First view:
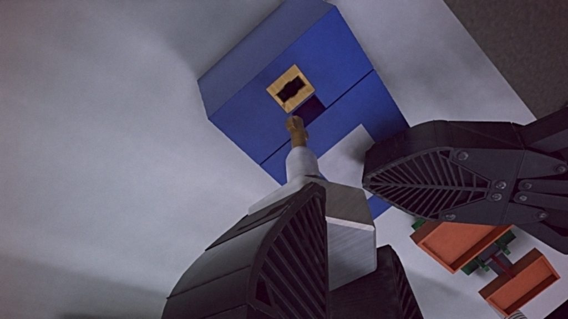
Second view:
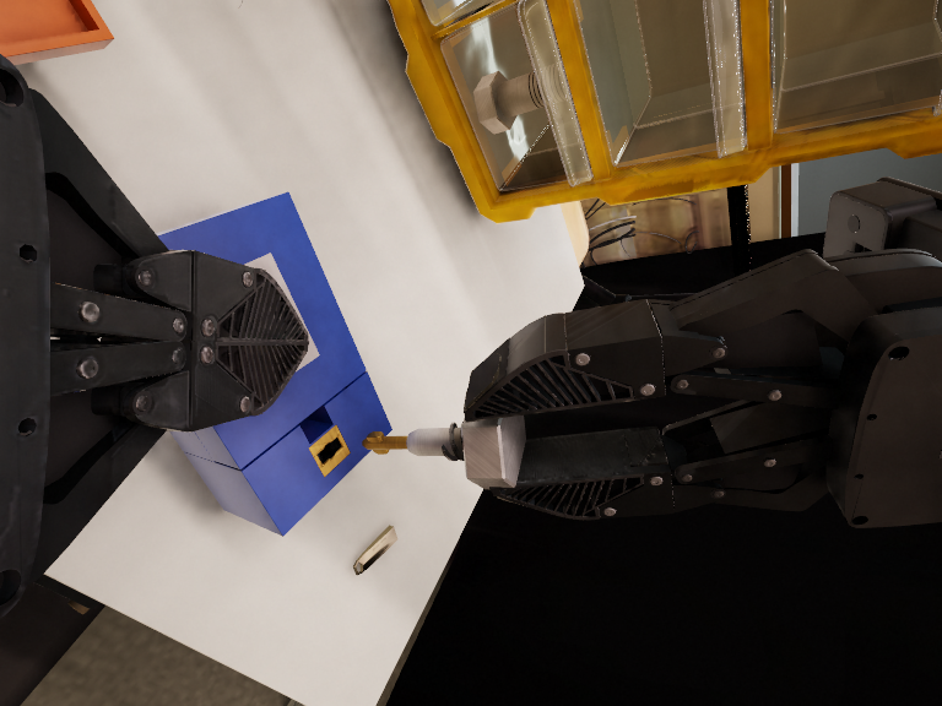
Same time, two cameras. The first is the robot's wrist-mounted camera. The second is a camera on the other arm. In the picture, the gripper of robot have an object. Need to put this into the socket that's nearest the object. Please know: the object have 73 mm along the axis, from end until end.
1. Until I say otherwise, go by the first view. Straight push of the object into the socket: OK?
Not yet. Swing the object's back end 14° to the right and 8° toward the top of the picture, pivoting on its leading end. Shift the object 4 mm to the right and 6 mm toward the top of the picture. Then slide it straight in.
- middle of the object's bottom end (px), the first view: (295, 118)
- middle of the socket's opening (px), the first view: (291, 89)
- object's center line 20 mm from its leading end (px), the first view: (299, 146)
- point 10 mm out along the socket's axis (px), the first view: (298, 97)
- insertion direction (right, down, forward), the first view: [-0.29, -0.52, 0.81]
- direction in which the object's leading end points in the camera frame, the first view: [-0.05, -0.65, 0.76]
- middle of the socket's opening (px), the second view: (330, 450)
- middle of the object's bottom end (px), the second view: (363, 443)
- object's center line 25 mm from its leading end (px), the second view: (411, 442)
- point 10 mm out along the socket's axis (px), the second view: (344, 453)
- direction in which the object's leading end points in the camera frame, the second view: [-0.93, 0.08, 0.36]
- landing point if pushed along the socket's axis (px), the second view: (338, 437)
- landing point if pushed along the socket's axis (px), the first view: (283, 102)
